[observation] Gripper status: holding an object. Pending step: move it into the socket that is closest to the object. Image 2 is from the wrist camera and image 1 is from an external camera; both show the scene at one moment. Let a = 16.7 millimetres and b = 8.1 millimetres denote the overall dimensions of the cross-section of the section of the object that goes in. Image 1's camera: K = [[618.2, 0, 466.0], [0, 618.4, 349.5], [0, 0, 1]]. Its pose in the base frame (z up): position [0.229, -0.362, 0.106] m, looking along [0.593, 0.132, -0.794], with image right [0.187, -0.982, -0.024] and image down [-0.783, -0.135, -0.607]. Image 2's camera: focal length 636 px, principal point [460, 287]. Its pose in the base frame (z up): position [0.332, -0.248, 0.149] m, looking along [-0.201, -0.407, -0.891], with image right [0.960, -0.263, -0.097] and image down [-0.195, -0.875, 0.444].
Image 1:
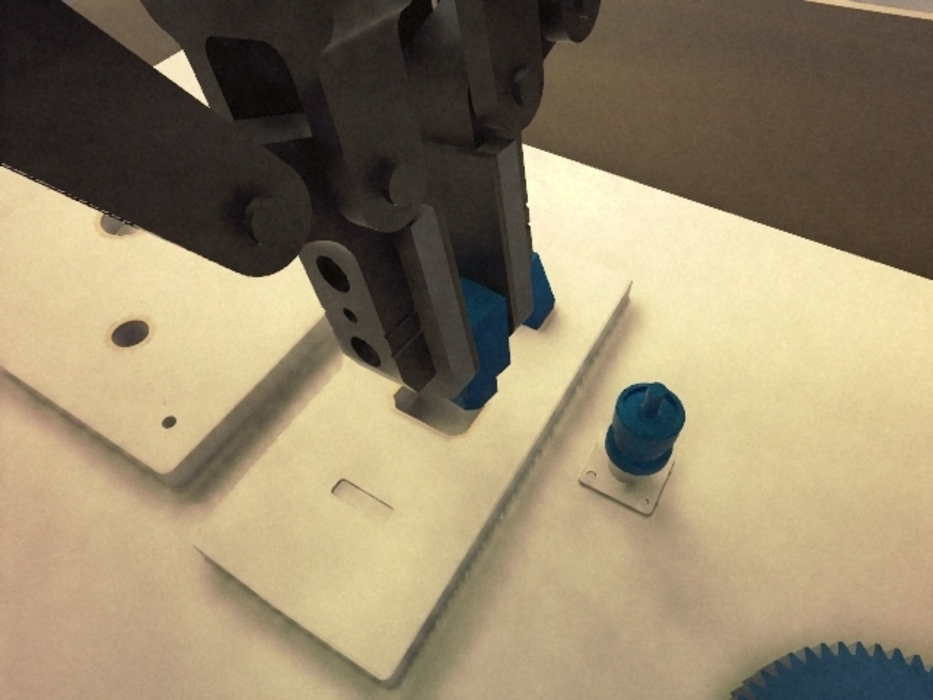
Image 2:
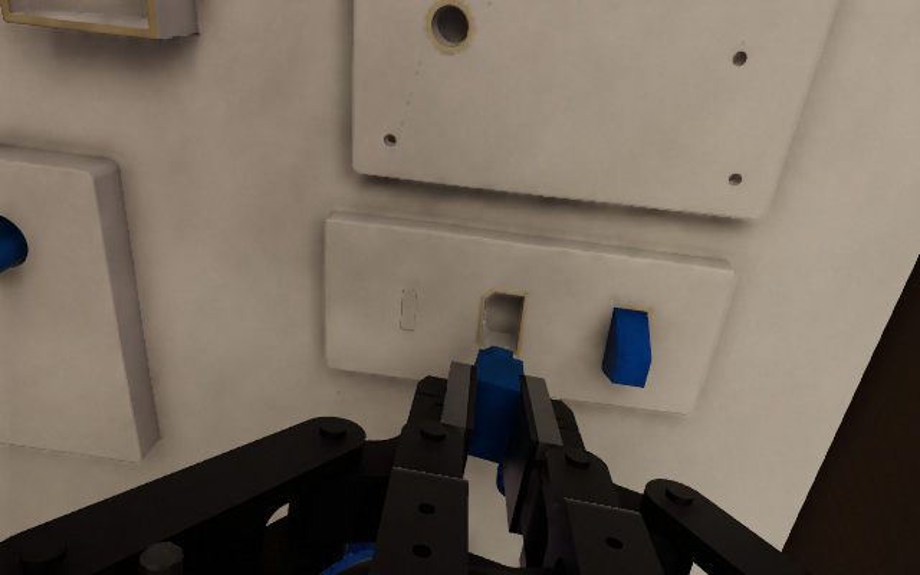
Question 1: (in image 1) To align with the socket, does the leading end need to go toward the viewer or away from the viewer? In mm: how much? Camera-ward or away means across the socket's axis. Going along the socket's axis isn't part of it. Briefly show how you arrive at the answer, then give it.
Image 1: leading end at [456, 384], socket at [436, 404]
Image 2: leading end at [490, 372], socket at [501, 324]
Let g be the gap along the axis, d the offset away from image 1's camera, and s the offset to the right in image 1
s ≈ 4.7 mm
In image 1 it looks 3.7 mm out along the axis: 0.54 g + 0.84 d - 0.03 s = 3.7
In image 2 it looks 13.9 mm out along the axis: 0.5 g - 0.48 d + 0.72 s = 13.9
Solving: g = 15.7 mm, d = -5.5 mm
Answer: 5.5 mm away
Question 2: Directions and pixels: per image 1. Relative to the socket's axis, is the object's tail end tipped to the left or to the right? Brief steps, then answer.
Leading end at [456, 384]
10 mm back along its center line: [450, 352]
If it were straight, that would be at [454, 355]
The difference has a component of 3.6 px to the left
At about 5.07 px/mm, that's 3.6 / 5.07 = 0.7 mm
Its tail end leans asin(0.7 / 10) = 4° that way, so its leading end points to the right
Answer: left
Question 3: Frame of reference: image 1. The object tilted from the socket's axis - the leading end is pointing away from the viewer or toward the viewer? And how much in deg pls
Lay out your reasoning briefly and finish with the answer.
Leading end at [456, 384]
10 mm back along its center line: [450, 352]
If it were straight, that would be at [454, 355]
The difference has a component of 4.0 px away from the viewer
At about 4.04 px/mm, that's 4.0 / 4.04 = 1.0 mm
Its tail end leans asin(1.0 / 10) = 6° that way, so its leading end points toward the viewer
Answer: 6° toward
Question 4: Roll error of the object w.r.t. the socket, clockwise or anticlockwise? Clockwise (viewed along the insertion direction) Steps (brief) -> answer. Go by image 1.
Across its leading end, its midline runs from [443, 396] to [468, 372]
Matched to the socket, that would run from [445, 397] to [465, 371]
So it's rolled about 11° clockwise
Answer: clockwise
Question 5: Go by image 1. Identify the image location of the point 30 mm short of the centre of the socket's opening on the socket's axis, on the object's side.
[426, 322]
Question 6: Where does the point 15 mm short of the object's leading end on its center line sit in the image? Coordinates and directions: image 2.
[490, 399]
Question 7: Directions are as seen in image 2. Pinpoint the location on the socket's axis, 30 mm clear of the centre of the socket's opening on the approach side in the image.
[496, 382]
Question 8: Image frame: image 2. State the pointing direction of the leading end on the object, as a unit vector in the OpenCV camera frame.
[0.05, -0.34, 0.94]
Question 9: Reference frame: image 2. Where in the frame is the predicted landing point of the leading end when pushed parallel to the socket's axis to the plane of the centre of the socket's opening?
[493, 343]
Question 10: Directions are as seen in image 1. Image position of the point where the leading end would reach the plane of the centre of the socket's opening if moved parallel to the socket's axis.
[458, 422]
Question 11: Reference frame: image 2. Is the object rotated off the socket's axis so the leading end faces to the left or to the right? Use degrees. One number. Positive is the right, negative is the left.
-2
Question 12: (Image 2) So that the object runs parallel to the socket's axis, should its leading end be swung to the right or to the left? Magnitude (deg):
2° right
